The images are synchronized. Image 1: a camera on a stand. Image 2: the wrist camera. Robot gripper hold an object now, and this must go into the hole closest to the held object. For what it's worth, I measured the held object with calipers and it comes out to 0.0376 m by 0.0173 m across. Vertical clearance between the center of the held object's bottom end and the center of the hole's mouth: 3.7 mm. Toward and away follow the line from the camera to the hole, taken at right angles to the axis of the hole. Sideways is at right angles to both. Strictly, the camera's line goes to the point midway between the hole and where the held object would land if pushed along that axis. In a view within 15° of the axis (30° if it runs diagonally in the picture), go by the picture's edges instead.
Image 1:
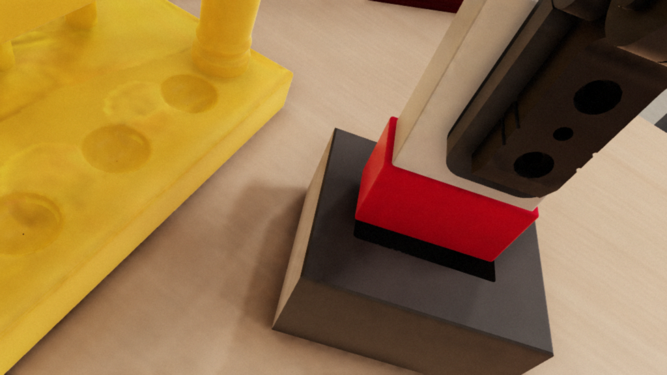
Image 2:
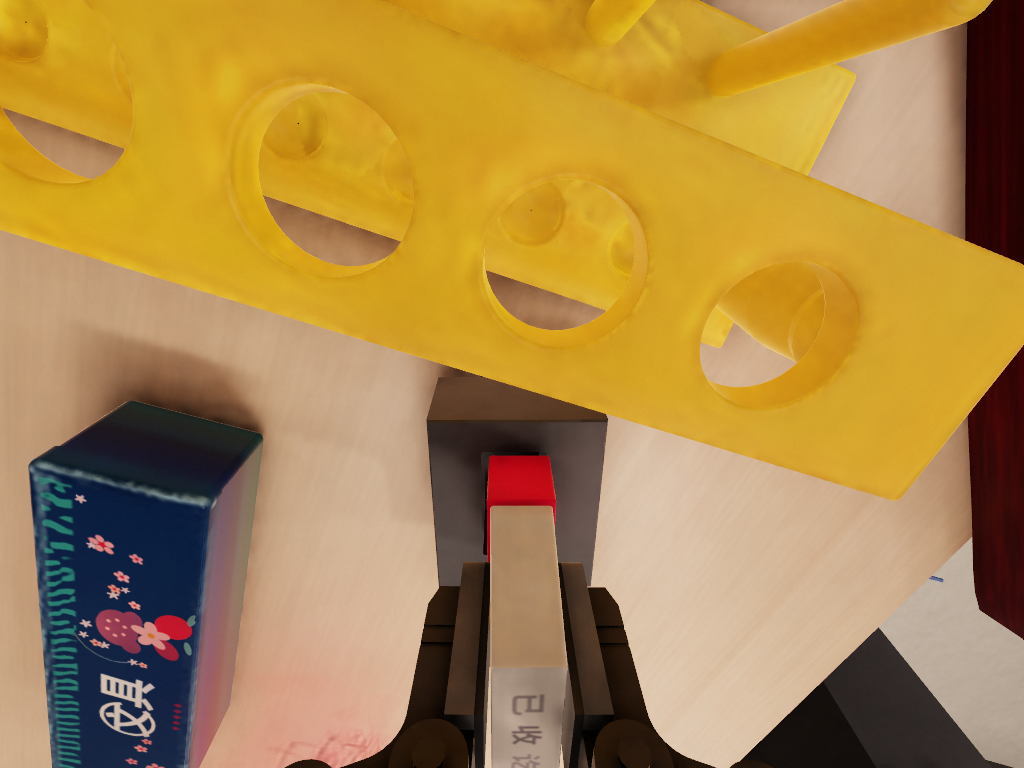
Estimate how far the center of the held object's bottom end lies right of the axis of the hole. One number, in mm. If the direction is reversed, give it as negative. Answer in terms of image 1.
-2.7

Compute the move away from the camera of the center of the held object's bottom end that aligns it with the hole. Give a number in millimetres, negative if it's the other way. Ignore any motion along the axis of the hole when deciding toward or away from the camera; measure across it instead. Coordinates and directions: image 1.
-0.2

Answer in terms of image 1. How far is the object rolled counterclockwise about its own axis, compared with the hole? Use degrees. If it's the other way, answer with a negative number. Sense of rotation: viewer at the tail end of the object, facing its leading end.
0

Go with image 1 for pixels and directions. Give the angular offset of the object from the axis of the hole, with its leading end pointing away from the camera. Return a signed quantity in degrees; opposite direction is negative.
+1

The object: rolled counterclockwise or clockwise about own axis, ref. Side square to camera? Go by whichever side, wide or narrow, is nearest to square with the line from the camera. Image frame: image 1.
counterclockwise
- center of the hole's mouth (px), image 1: [427, 230]
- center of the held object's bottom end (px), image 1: [425, 215]
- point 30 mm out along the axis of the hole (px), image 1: [486, 157]
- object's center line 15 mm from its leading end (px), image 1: [451, 180]
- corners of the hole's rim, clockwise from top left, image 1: [362, 180], [491, 224], [495, 283], [352, 236]
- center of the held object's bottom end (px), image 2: [518, 508]
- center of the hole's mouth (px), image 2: [513, 506]
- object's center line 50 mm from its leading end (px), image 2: [524, 659]
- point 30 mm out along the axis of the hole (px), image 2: [516, 582]
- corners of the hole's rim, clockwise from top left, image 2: [480, 452], [546, 452], [542, 554], [483, 555]
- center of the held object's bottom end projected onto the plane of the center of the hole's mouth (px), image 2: [517, 500]
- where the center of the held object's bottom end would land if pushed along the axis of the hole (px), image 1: [419, 223]
